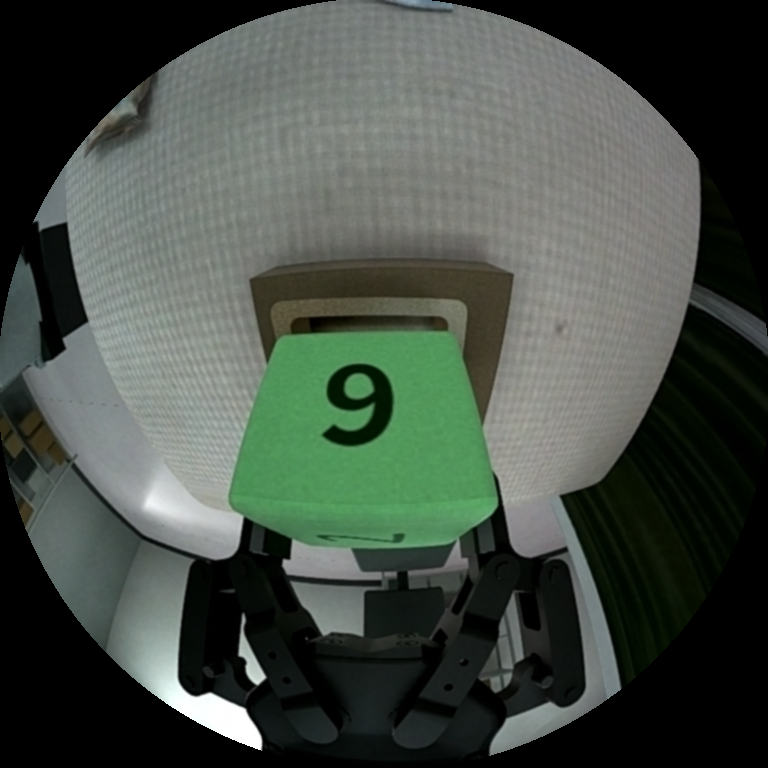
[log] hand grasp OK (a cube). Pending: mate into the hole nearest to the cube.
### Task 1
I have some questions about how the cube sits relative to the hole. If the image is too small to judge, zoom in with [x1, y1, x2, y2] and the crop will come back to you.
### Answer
[140, 170, 600, 630]
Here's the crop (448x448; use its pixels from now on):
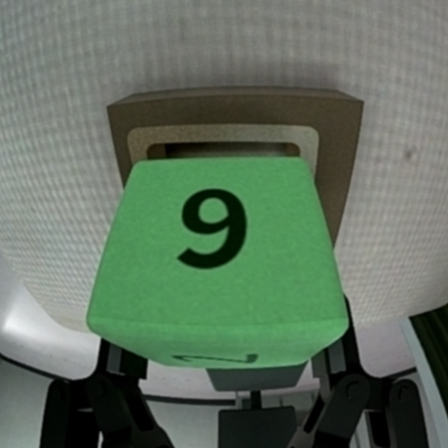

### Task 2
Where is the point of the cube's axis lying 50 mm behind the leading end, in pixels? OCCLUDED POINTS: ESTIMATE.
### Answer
(224, 308)

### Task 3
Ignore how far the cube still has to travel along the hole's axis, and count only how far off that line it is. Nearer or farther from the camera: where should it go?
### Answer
farther

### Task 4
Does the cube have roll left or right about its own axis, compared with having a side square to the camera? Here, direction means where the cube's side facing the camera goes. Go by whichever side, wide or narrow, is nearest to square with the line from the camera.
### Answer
left

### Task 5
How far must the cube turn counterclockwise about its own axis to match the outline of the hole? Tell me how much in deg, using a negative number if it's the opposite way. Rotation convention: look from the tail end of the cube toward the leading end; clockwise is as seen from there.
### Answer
-1

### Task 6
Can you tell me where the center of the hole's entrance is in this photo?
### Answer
(226, 206)

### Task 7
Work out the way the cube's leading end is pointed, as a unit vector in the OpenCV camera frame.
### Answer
[-0.02, -0.76, 0.65]

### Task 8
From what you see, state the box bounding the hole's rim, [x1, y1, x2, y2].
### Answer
[145, 140, 303, 257]

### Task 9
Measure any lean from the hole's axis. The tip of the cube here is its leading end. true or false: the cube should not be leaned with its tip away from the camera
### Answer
false

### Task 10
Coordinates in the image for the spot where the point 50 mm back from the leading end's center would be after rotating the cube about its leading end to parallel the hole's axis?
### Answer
(222, 290)

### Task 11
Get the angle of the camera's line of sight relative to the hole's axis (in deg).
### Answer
33 deg

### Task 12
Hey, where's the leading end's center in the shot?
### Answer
(225, 210)

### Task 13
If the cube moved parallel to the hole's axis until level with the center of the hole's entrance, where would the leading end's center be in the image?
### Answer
(225, 197)

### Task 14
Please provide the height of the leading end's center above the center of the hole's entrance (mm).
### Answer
12 mm
